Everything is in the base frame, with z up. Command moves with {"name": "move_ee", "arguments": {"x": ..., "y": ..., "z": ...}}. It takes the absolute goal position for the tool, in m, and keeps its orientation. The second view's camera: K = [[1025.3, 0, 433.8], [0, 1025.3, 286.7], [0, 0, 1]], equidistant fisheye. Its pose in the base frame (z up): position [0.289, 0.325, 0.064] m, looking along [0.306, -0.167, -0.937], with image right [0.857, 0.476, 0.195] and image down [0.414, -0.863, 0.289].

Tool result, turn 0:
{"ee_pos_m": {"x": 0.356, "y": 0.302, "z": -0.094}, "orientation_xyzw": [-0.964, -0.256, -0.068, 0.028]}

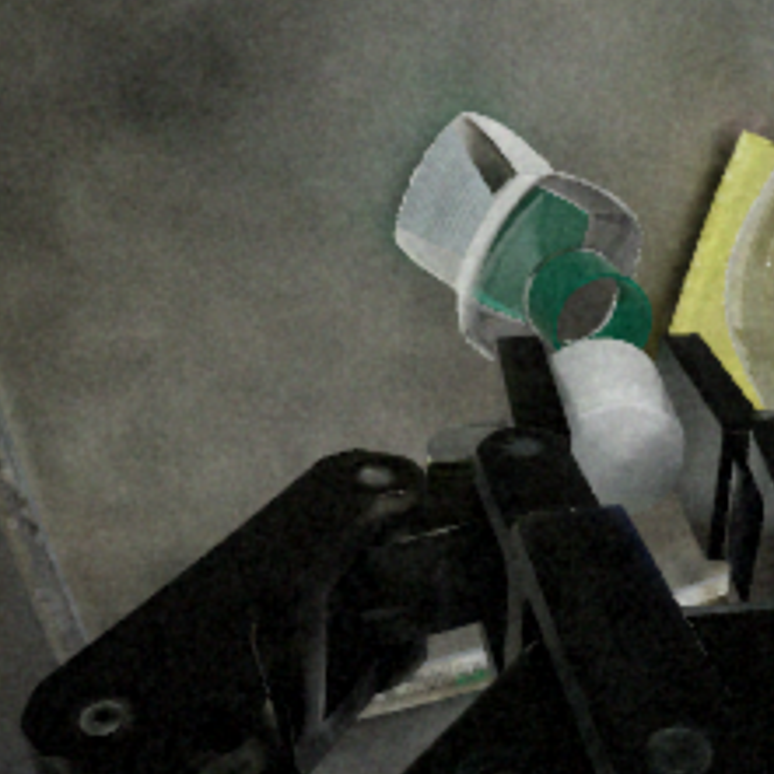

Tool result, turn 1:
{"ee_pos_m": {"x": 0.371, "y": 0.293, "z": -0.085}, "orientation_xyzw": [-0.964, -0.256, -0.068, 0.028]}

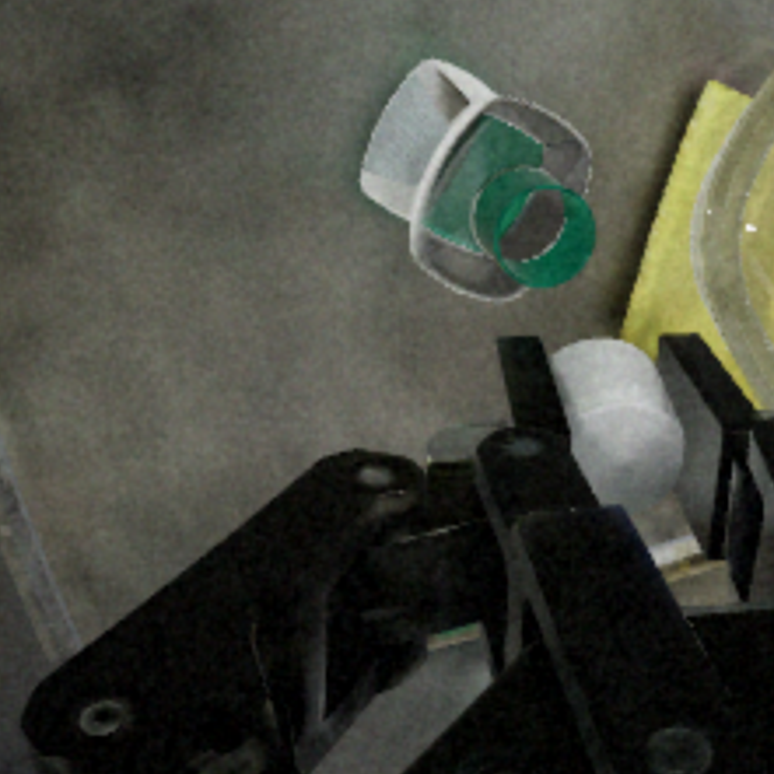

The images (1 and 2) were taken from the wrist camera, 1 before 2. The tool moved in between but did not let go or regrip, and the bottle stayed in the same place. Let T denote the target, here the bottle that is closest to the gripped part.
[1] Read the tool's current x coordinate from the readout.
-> 0.371 m

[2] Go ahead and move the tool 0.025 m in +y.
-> {"name": "move_ee", "arguments": {"x": 0.371, "y": 0.318, "z": -0.085}}

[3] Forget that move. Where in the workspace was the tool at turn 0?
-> {"x": 0.356, "y": 0.302, "z": -0.094}
